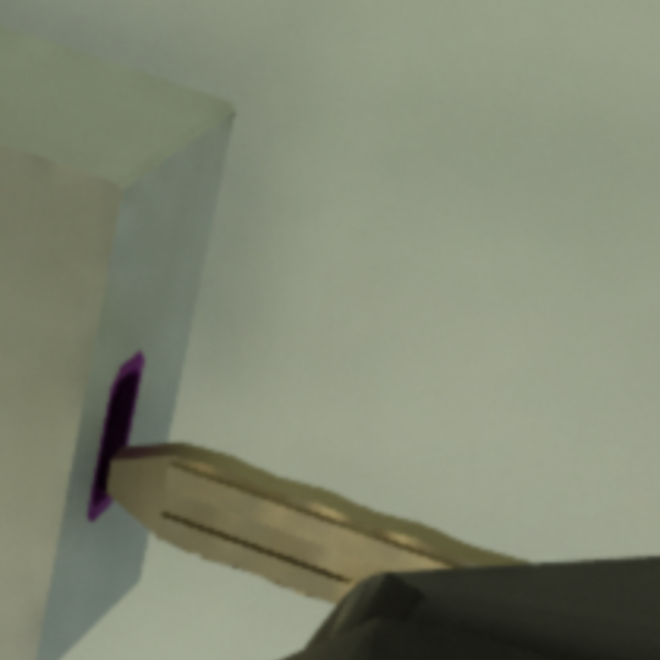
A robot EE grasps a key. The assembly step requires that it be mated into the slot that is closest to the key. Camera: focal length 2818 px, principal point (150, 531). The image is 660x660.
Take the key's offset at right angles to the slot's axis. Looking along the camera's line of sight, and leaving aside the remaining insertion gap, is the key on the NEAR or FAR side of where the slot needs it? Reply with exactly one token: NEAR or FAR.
NEAR
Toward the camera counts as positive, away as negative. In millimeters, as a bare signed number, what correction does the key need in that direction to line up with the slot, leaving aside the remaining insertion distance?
-1.9
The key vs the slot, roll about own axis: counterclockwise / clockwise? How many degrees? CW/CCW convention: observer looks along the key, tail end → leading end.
12° counterclockwise
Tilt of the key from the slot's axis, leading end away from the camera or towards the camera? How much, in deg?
4° towards
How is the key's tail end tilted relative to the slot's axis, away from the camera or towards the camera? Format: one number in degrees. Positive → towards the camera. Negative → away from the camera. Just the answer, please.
-4
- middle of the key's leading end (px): (112, 470)
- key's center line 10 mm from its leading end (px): (252, 521)
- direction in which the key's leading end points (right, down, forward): [-0.92, -0.34, 0.21]
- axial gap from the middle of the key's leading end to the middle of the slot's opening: 0.12 cm
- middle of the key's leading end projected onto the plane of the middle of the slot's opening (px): (96, 463)
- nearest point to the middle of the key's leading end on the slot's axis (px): (132, 443)
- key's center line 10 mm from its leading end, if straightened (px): (249, 521)
